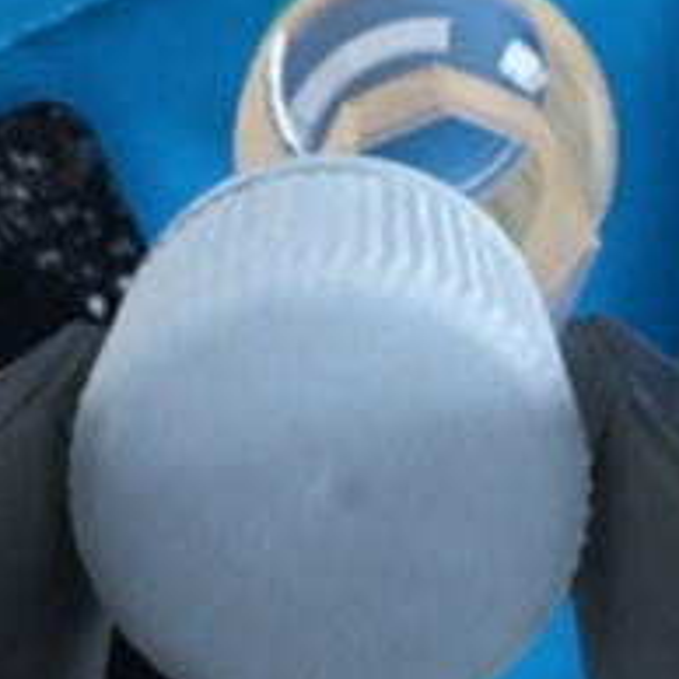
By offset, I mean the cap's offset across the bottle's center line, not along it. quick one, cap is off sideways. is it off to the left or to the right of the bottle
to the left
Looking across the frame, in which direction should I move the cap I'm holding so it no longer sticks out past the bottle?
To the right.
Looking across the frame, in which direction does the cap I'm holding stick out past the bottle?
To the left.
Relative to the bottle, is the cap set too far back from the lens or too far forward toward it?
Too far back from the lens, 1.1 mm.
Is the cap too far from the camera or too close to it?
Too far from the camera, by 1.1 mm.
